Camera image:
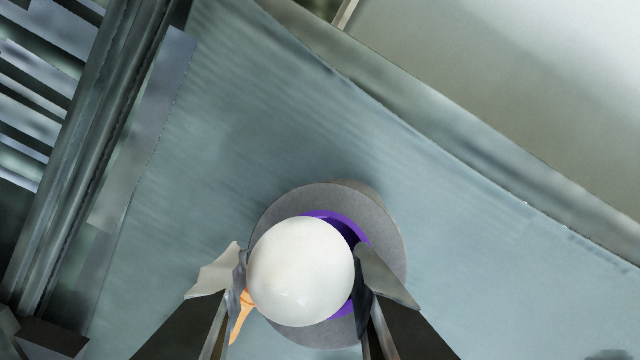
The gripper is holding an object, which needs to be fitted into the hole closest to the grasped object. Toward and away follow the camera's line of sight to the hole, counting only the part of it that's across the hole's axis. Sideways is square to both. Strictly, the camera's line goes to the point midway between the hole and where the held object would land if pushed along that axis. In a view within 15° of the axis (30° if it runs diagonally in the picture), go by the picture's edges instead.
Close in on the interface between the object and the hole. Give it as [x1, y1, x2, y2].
[220, 150, 430, 360]
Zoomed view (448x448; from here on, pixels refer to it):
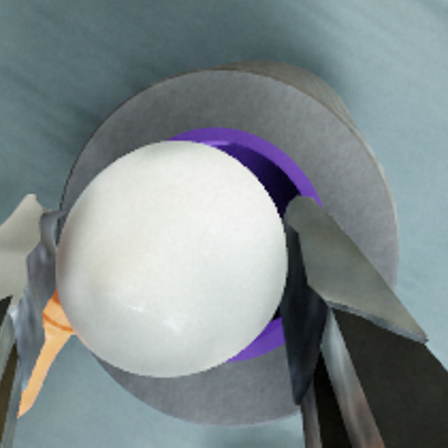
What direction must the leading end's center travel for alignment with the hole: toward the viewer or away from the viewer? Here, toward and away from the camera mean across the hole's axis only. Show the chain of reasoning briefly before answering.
Leading end at (181, 250), hole at (216, 242)
Gap along the axis ≈ 16.4 mm
Pushed straight in, it lands at (205, 240)
Its miss has a component of 10.0 px away from the viewer
Scale that way ≈ 4.8 px/mm
Offset = 10.0 / 4.8 = 2.1 mm
Answer: Toward
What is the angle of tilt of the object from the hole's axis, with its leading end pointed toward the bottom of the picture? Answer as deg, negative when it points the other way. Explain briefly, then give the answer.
Leading end at (181, 250)
30 mm back along its center line: (119, 286)
If it were straight, that would be at (118, 275)
The difference has a component of 10.9 px toward the bottom of the picture
At about 7.35 px/mm, that's 10.9 / 7.35 = 1.5 mm
Its tail end leans asin(1.5 / 30) = 3° that way, so its leading end points toward the top of the picture
Answer: -3
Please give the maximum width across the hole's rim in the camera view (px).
206
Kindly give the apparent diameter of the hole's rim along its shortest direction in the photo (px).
191
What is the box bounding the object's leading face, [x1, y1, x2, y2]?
[81, 140, 288, 362]
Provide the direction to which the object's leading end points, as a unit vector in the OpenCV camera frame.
[0.24, 0.08, 0.97]
